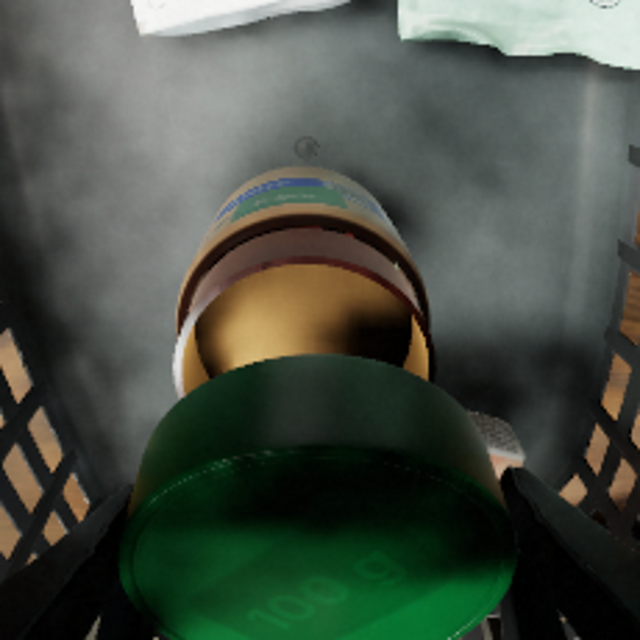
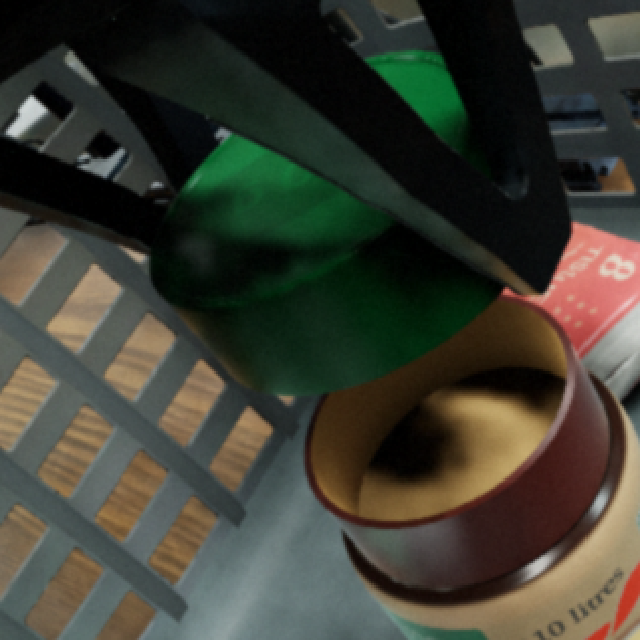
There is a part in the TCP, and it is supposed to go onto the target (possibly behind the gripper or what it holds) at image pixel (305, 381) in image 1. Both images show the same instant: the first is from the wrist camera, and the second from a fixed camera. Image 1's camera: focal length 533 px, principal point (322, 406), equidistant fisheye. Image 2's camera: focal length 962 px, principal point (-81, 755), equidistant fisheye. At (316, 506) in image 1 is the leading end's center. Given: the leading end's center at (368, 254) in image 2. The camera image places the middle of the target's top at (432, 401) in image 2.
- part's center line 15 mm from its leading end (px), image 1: (318, 570)
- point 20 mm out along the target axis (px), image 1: (307, 439)
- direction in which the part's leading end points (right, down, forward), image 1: [-0.03, -0.60, 0.80]
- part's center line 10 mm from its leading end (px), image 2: (337, 212)
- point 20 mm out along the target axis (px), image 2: (379, 326)
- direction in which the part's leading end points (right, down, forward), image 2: [0.74, 0.44, 0.51]
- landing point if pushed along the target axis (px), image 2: (448, 368)
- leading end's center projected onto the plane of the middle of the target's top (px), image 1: (311, 411)
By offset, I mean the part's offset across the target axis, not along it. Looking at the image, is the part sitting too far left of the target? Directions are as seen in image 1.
No
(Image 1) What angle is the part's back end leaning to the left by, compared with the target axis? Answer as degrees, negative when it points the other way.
1
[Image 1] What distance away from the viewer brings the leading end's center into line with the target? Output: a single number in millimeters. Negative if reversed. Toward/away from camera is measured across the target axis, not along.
-8.5
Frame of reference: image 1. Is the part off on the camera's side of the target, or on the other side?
the other side
